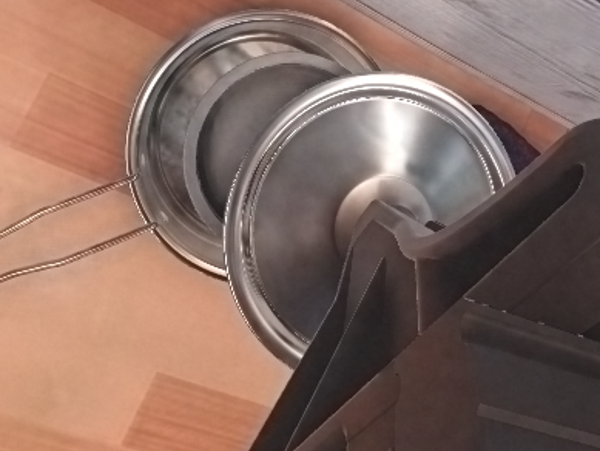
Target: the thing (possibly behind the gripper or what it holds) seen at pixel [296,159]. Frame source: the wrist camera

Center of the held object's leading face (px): (380, 226)
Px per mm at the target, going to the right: 3.2
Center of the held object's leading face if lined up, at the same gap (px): (301, 164)
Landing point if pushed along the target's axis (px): (371, 219)
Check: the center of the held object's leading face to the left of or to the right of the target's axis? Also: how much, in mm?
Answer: Right, 24.9 mm
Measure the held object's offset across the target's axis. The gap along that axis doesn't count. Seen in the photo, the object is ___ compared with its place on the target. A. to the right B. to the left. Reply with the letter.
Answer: A
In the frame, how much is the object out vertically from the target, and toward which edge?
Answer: 20.6 mm, toward the bottom edge
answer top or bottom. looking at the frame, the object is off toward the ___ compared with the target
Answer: bottom
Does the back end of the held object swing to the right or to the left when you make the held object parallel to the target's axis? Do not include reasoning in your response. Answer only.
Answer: Right
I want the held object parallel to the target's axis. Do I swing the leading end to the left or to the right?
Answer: Left
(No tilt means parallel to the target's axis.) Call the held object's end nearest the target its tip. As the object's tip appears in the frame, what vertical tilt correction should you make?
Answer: Tip tilted up
